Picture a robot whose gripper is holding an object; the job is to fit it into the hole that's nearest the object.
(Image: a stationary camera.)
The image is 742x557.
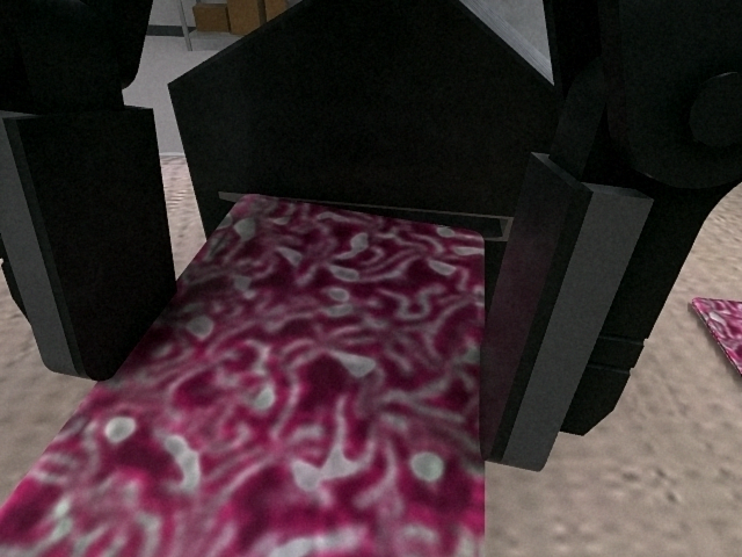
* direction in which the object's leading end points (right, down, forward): [0.20, -0.68, 0.70]
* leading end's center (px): (360, 212)

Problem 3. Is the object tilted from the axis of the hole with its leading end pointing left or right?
right

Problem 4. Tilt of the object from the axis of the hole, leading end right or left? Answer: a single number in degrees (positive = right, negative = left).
3

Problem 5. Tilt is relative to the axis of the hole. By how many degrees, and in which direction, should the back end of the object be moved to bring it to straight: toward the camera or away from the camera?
3°, toward the camera

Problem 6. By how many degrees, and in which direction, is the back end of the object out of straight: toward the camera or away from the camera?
3°, away from the camera

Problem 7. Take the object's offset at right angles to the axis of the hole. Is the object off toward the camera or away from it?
toward
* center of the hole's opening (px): (372, 218)
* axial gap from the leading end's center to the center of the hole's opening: 2 mm
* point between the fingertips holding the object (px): (302, 365)
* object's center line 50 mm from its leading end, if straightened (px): (311, 393)
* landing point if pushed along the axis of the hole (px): (362, 208)
